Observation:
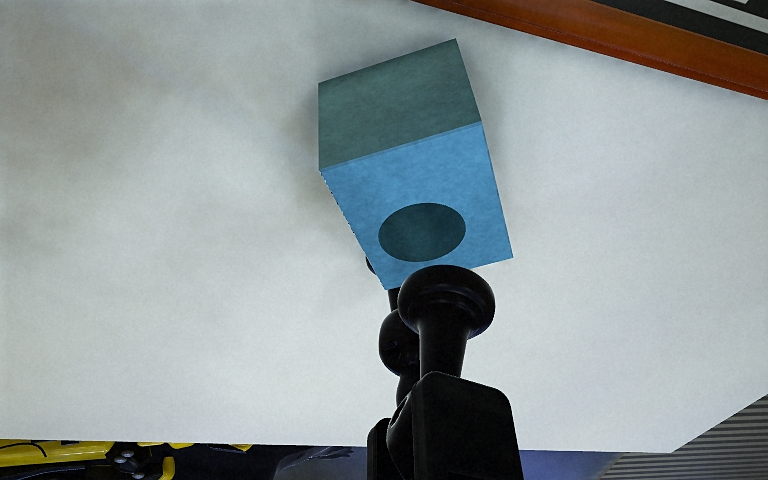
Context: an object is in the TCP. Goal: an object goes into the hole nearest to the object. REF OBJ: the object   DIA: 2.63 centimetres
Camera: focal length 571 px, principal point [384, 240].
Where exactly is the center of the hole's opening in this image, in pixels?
[422, 234]
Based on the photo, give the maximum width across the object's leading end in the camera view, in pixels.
95 px
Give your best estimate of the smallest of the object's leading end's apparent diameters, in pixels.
64 px
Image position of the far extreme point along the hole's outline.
[427, 261]
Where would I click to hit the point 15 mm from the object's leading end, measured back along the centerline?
[443, 340]
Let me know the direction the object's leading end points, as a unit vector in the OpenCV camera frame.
[0.14, -0.67, 0.73]
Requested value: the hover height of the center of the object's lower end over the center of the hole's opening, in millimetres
32 mm
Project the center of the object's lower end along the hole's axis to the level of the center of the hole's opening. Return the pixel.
[431, 213]
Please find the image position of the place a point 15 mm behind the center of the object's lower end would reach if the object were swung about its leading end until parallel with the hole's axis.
[455, 344]
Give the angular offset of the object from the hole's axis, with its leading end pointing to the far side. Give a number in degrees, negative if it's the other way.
8.5
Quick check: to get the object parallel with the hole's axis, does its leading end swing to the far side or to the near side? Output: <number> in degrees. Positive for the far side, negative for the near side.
-8.5
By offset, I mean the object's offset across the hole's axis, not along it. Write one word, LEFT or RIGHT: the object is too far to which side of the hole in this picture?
RIGHT
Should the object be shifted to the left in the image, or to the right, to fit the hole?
It should be shifted to the left.
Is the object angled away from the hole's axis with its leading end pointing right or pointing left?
Right
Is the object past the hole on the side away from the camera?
No
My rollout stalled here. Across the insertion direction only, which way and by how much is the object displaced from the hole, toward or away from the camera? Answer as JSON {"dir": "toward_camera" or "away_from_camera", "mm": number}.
{"dir": "toward_camera", "mm": 9}
